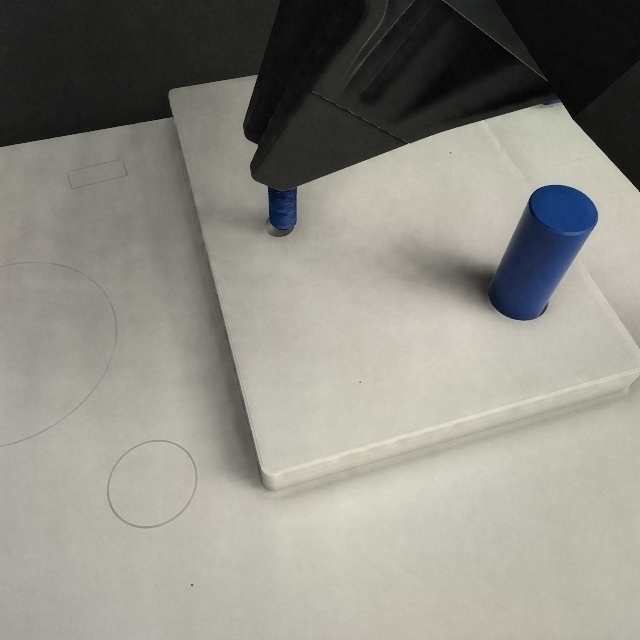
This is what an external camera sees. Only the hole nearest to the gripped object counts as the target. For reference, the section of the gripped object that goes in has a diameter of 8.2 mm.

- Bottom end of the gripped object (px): (283,220)
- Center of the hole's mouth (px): (279,225)
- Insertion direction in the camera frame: [-0.01, 0.54, 0.84]
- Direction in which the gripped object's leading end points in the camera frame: [-0.04, 0.56, 0.83]
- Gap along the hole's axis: 3 mm
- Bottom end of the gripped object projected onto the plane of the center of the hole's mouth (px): (283,227)
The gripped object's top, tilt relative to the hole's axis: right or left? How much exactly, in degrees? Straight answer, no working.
1.3 deg right
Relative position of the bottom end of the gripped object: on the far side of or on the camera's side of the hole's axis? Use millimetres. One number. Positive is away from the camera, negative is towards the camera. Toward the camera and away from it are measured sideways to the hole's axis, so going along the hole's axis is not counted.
-1
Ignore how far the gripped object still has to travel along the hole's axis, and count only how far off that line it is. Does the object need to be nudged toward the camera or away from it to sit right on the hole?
Away from it
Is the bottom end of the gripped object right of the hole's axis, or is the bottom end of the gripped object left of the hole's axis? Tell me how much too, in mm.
1 mm right
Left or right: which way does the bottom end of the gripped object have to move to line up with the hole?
Left
